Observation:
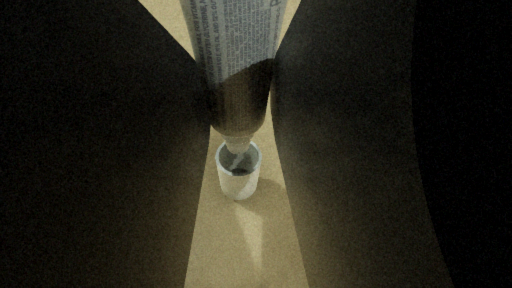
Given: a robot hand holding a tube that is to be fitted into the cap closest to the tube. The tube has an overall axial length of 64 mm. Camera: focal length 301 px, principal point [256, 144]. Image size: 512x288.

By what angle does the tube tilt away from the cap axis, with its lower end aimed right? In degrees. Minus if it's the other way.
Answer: 0.8
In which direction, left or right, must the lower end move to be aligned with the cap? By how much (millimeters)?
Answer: Right, 0.3 mm
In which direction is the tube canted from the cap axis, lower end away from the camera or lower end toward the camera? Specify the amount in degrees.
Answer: Away, 1.5°
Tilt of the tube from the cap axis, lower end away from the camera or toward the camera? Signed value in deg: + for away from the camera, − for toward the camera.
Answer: 1.5
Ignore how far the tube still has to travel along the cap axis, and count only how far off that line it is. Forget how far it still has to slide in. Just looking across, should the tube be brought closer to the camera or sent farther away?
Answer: closer
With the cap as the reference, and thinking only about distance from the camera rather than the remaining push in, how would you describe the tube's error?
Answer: Further from the camera than the target
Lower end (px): [237, 146]
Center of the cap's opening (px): [238, 156]
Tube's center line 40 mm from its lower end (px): [236, 41]
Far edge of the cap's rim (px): [238, 140]
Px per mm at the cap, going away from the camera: 2.6
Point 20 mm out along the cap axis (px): [239, 115]
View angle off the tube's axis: 33.6°
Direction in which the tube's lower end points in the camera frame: [-0.04, 0.56, 0.83]
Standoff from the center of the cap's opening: 2.9 mm
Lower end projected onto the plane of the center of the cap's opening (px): [237, 151]
